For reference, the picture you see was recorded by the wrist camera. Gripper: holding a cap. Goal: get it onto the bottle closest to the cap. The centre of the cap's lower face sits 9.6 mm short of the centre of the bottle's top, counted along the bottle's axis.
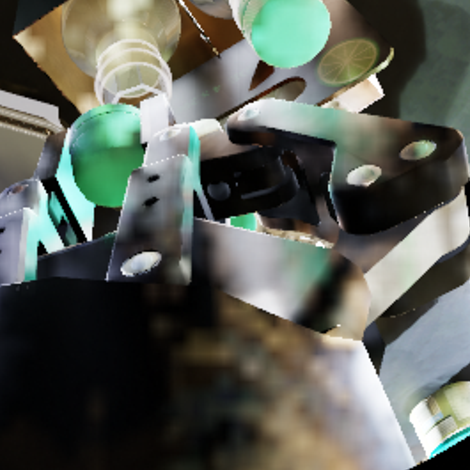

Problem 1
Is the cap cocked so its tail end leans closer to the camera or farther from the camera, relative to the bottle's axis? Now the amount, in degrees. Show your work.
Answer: If it were straight, the cap would be seen about 33° from end-on
It's seen about 45° from end-on
Its tail end leans 45 - 33 = 12° farther from the camera, so its leading end points closer to the camera
=> farther, 12°
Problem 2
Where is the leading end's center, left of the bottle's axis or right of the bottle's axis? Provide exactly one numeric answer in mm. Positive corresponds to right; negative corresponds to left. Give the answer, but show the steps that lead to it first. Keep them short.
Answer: Leading end at (110, 135), bottle at (140, 113)
Gap along the axis ≈ 9.6 mm
Pushed straight on, it lands at (108, 118)
Its miss has a component of 31.8 px left
Scale that way ≈ 3.26 px/mm
Offset = 31.8 / 3.26 = 9.8 mm
=> -9.8
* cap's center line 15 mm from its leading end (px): (118, 172)
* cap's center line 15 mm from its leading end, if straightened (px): (114, 164)
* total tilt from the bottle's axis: 12°
